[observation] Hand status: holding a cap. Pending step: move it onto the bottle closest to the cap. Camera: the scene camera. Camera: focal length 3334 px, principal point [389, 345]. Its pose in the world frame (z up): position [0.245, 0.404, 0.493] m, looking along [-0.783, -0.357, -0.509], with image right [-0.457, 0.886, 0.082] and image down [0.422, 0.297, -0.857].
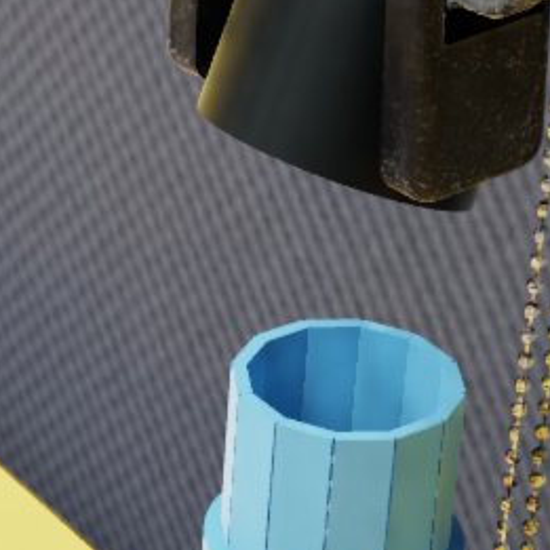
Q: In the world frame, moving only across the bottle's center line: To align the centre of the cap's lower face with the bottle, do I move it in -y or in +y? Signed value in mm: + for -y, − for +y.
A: 0.3
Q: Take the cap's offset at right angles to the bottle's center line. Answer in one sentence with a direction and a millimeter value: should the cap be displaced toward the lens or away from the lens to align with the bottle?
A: It should be displaced 9.4 mm away from the lens.
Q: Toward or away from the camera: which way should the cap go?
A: Away from the camera
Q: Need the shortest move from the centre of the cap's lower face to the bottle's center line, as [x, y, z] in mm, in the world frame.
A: [-10.3, -0.3, 0.0]
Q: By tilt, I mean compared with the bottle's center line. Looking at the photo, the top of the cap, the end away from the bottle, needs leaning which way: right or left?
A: left
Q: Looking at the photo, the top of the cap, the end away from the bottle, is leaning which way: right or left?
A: right
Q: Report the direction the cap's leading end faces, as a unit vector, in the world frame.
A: [0.38, -0.11, -0.92]
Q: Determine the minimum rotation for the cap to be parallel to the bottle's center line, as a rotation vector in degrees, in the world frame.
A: [6, 22, 0]
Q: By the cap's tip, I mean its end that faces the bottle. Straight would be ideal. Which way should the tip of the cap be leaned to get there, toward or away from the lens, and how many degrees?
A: Away from the lens, 18°
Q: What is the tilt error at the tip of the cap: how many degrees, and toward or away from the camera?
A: 18° toward the camera
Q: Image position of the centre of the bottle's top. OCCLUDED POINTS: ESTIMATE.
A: [348, 377]
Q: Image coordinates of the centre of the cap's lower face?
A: [335, 156]
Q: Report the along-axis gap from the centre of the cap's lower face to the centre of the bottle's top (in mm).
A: 38.3 mm
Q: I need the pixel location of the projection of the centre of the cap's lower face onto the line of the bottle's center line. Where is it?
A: [370, 125]
